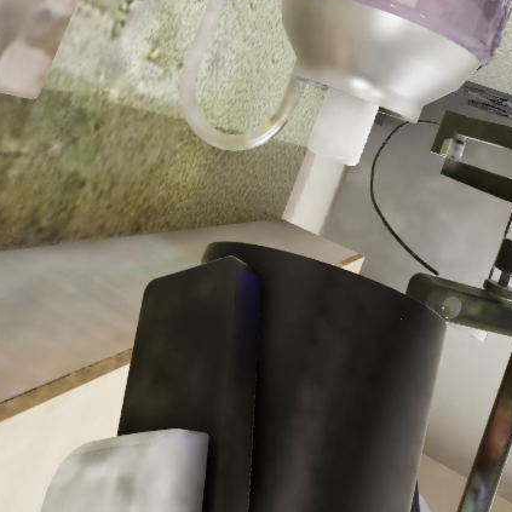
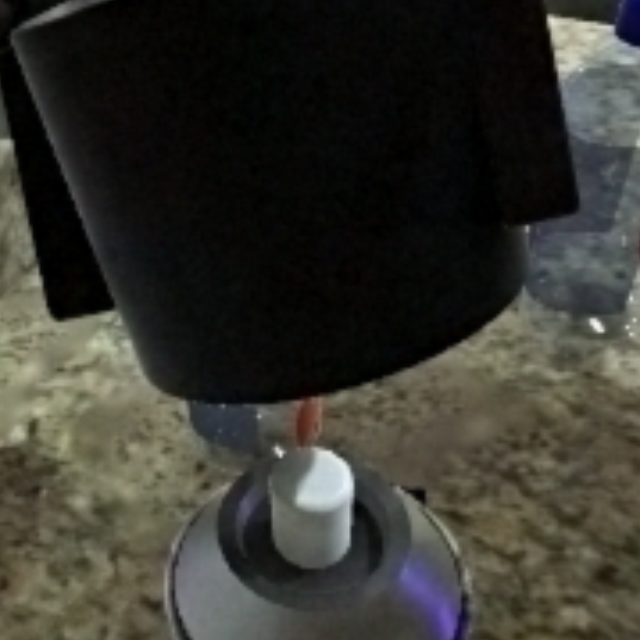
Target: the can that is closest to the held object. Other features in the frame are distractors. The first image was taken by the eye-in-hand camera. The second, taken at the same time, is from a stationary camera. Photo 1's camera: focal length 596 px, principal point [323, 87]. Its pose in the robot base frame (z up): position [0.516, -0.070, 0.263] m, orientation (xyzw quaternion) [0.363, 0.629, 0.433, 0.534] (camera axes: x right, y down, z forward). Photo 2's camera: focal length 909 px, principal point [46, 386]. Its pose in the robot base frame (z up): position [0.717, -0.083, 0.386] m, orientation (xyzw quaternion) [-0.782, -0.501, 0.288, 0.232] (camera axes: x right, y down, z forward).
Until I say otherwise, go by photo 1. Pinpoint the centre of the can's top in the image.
[330, 158]

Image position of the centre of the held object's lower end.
[323, 289]

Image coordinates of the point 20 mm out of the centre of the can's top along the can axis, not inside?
[298, 243]

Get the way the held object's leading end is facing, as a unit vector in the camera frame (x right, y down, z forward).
[0.30, -0.83, 0.46]

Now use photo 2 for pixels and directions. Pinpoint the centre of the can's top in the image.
[310, 475]

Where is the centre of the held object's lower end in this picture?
[319, 302]

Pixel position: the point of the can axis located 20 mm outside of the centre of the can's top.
[309, 388]

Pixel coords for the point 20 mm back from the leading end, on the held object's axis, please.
[277, 164]

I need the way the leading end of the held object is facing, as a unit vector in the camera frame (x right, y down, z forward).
[0.38, 0.84, 0.39]

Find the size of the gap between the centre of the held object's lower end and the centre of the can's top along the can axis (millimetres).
25.5

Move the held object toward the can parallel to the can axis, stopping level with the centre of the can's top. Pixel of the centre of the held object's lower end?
[319, 420]

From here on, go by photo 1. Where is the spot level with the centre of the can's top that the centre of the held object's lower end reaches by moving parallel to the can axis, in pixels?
[366, 173]

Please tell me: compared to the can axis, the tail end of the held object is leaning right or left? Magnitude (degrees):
3° right

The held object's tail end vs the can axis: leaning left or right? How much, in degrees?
3° right

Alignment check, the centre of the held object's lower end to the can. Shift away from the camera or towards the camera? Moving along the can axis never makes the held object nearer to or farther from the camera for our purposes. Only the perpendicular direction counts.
Away

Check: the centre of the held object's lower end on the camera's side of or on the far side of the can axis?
Camera's side

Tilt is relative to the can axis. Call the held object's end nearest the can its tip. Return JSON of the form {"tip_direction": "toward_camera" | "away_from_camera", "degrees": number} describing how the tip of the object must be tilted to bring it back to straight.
{"tip_direction": "toward_camera", "degrees": 24}
